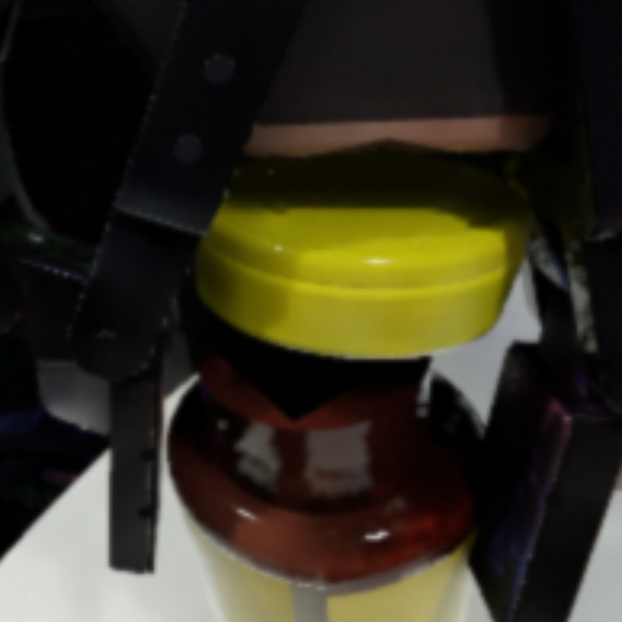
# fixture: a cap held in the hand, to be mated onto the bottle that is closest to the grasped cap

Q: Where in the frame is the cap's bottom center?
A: (337, 283)
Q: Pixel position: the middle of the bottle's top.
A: (304, 346)
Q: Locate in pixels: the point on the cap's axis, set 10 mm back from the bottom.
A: (348, 221)
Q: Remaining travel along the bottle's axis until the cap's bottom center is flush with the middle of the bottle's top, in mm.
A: 8 mm
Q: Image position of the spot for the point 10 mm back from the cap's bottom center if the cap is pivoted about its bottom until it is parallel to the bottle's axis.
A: (334, 231)
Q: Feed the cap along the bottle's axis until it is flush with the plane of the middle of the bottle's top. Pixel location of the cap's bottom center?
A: (338, 321)
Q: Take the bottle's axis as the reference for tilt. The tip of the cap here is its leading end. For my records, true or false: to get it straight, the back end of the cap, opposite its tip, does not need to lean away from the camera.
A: True
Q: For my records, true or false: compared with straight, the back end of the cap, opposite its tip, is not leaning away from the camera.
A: False
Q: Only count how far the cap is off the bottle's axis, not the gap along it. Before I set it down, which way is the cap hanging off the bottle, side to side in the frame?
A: Right
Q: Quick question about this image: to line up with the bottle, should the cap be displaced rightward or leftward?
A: It should be displaced leftward.
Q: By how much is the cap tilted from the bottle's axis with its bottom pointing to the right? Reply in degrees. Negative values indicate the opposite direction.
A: -10
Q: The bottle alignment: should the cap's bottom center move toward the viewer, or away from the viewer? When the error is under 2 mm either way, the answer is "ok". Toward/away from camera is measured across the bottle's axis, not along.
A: toward
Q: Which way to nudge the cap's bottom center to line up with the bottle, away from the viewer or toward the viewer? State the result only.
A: toward
